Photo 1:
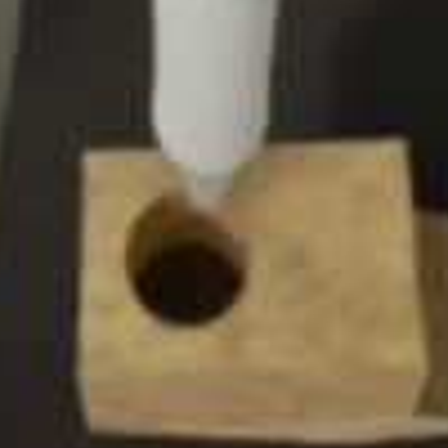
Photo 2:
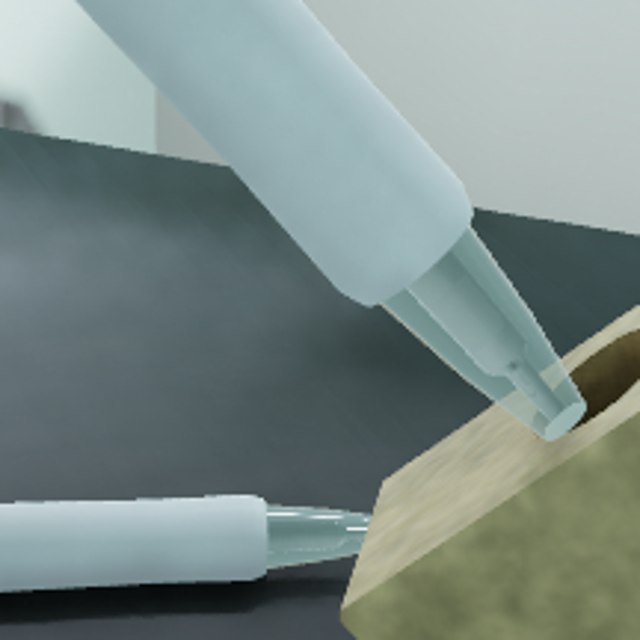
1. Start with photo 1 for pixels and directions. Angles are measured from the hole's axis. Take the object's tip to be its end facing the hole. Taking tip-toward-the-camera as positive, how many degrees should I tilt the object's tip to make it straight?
-2.9 degrees
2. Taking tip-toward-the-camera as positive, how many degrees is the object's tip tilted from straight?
2.9 degrees
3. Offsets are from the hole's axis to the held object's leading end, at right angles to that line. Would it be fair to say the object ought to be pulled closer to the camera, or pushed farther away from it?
pulled
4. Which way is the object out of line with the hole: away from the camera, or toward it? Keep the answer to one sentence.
It is out of line away from the camera.
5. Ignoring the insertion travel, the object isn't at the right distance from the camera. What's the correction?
Bring it closer to the camera.
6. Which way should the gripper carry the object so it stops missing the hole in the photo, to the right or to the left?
It should carry it to the left.
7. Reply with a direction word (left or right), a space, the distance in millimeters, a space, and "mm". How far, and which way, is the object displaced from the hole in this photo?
right 2.2 mm
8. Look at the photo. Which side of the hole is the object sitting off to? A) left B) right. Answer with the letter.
B
